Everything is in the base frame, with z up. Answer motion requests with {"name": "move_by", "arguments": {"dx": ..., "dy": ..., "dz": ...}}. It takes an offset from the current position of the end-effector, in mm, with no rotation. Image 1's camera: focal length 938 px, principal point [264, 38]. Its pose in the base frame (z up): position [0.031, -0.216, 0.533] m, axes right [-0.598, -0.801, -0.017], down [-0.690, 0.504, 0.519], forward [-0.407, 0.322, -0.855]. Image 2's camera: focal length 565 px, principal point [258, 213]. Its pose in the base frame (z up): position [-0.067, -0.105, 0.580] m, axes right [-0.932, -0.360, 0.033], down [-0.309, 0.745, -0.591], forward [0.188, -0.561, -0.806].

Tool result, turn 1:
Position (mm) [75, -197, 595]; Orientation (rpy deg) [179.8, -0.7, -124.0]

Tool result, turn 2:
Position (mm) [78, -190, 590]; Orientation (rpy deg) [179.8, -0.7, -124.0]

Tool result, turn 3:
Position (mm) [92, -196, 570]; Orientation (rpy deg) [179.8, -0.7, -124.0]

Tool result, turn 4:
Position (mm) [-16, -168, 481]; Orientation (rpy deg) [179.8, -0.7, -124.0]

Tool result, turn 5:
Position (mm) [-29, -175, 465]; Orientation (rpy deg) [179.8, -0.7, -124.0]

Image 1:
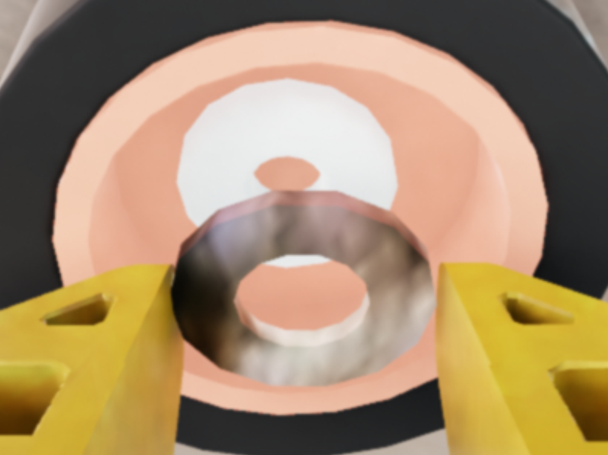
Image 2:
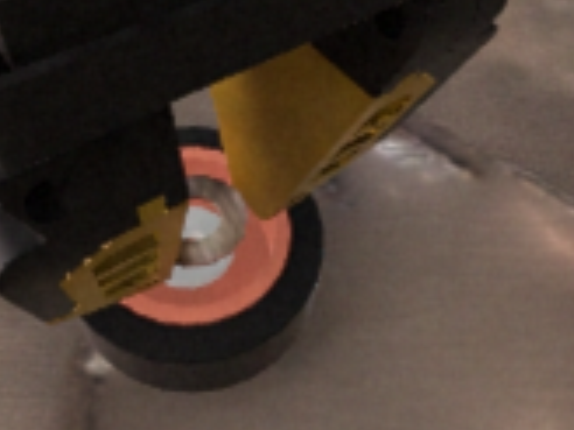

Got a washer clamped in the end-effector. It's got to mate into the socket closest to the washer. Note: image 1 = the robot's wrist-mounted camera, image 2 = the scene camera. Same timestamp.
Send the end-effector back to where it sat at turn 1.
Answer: {"name": "move_by", "arguments": {"dx": 104, "dy": -22, "dz": 130}}
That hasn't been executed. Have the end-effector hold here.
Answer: {"name": "move_by", "arguments": {"dx": 0, "dy": 0, "dz": 0}}
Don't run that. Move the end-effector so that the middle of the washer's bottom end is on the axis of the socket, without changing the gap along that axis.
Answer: {"name": "move_by", "arguments": {"dx": 2, "dy": -1, "dz": 0}}
